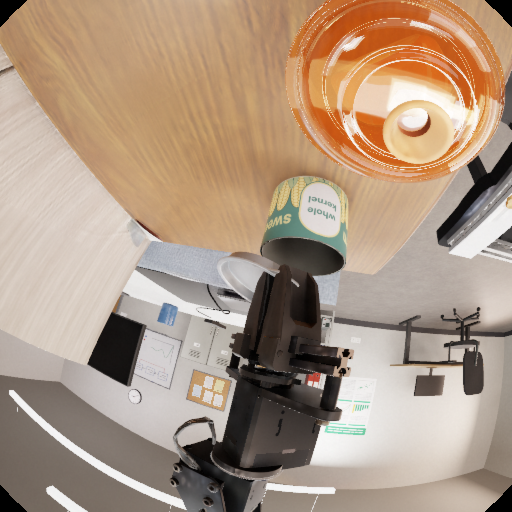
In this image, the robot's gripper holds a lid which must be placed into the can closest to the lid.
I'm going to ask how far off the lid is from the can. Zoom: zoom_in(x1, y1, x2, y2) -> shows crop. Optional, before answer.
zoom_in(130, 120, 390, 380)
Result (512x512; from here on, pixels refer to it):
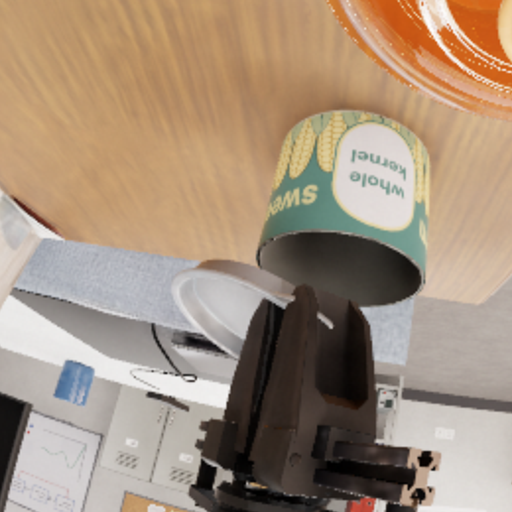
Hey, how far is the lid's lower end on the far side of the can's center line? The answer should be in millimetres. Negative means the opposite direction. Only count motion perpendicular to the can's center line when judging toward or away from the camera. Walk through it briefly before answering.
Leading end at [266, 315], can at [339, 273]
Gap along the axis ≈ 24.3 mm
Pushed straight in, it lands at [280, 253]
Its miss has a component of 8.9 px nearer to the camera
Scale that way ≈ 1.15 px/mm
Offset = 8.9 / 1.15 = 7.7 mm
Final answer: -7.7
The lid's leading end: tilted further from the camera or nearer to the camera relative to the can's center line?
further
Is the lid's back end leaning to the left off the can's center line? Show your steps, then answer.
Leading end at [266, 315]
10 mm back along its center line: [252, 339]
If it were straight, that would be at [260, 343]
The difference has a component of 7.7 px to the left
At about 2.96 px/mm, that's 7.7 / 2.96 = 2.6 mm
Its back end leans asin(2.6 / 10) = 15° that way, so its leading end points to the right
Final answer: yes
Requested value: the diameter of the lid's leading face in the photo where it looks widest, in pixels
173
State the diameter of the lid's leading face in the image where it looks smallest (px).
69
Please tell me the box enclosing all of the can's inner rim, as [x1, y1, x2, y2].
[260, 231, 421, 304]
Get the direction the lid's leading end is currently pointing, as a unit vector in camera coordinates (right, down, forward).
[0.47, -0.76, 0.46]
